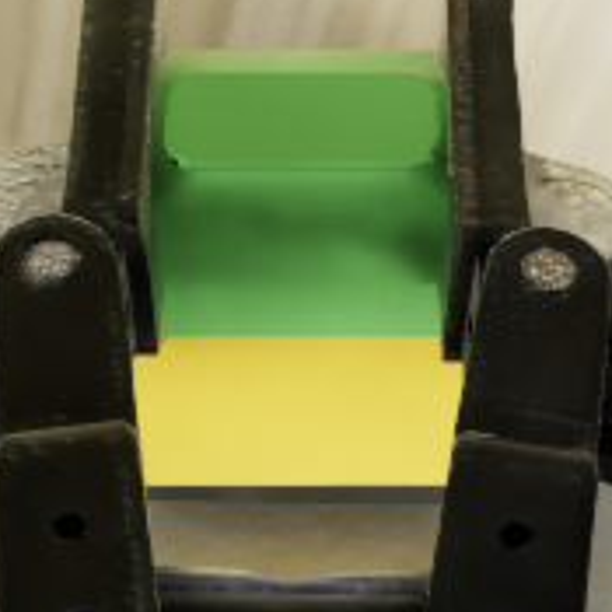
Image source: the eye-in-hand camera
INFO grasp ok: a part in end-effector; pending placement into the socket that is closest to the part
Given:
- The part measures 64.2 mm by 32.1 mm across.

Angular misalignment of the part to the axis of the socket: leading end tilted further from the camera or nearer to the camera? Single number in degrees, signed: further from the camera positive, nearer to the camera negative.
0
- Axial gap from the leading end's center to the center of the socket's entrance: 14.8 mm
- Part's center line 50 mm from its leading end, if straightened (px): [309, 213]
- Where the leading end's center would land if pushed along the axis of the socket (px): [312, 419]
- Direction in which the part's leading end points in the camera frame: [-0.02, 0.37, 0.93]
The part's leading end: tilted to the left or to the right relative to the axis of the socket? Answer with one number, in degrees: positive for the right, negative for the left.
1
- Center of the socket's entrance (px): [312, 401]
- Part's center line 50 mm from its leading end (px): [304, 210]
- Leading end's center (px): [311, 381]
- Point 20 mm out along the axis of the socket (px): [312, 348]
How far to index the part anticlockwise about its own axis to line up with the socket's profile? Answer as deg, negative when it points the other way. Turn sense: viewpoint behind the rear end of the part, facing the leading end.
-1
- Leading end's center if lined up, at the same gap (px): [312, 363]
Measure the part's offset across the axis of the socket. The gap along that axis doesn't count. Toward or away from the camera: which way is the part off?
Toward the camera
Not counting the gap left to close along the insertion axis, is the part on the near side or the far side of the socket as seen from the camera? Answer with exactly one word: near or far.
near
